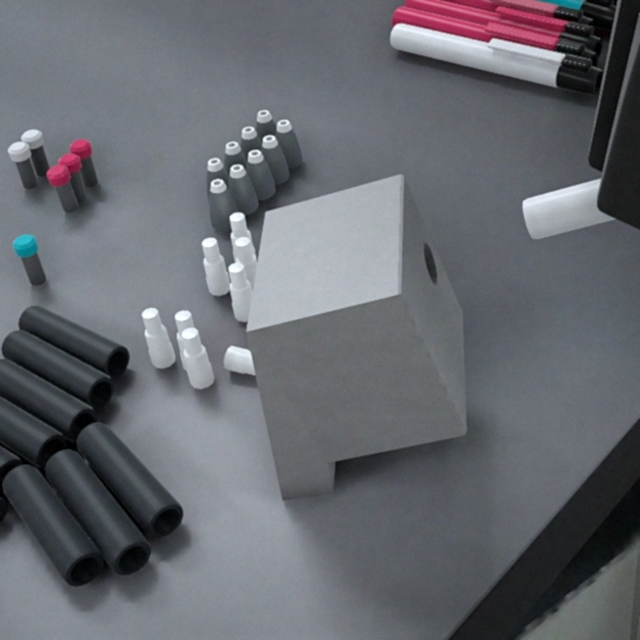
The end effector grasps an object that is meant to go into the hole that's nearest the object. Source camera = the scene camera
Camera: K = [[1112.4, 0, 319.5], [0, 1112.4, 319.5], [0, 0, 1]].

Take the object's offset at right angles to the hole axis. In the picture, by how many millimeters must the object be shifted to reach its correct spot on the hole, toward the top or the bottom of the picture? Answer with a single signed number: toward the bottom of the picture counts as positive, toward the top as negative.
+4.2 mm

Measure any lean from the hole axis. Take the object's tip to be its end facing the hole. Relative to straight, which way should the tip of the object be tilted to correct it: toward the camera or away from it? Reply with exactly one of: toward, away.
toward

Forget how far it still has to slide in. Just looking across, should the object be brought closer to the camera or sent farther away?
closer

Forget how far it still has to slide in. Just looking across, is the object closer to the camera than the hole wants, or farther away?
farther away
